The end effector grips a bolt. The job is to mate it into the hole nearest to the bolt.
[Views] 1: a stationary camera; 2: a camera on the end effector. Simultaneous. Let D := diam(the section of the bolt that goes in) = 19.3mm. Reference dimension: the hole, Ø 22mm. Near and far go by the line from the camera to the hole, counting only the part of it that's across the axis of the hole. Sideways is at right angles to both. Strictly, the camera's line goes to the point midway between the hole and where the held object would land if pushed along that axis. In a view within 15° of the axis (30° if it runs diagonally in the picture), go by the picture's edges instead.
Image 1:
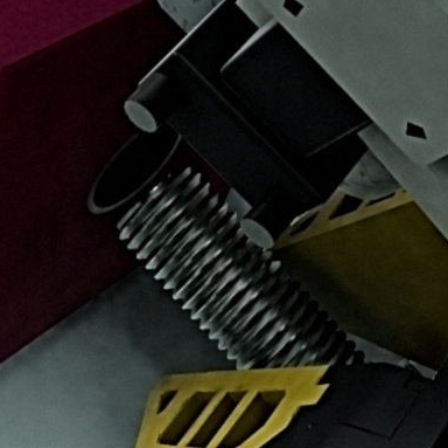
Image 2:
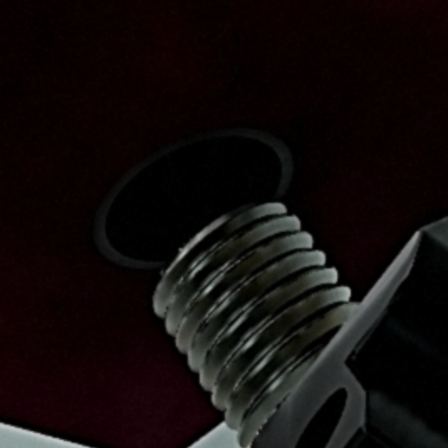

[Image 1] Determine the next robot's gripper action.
Tilt the bolt's back end 3° toward the top of the picture and 14° to the near side, pivoting on its leading end. Move the bolt 2.3 mm toward the top of the picture and 1.2 mm to the near side. Then guide it straight in.
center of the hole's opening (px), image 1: (137, 164)
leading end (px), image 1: (150, 193)
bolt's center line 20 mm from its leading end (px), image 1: (222, 273)
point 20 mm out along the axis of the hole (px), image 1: (211, 235)
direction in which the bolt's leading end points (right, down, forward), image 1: [-0.68, -0.73, 0.06]
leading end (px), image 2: (215, 249)
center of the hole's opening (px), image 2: (196, 200)
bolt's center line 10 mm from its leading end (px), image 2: (263, 319)
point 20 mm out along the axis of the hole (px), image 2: (258, 345)
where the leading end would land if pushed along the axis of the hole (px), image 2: (199, 212)
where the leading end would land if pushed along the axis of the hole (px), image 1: (130, 174)
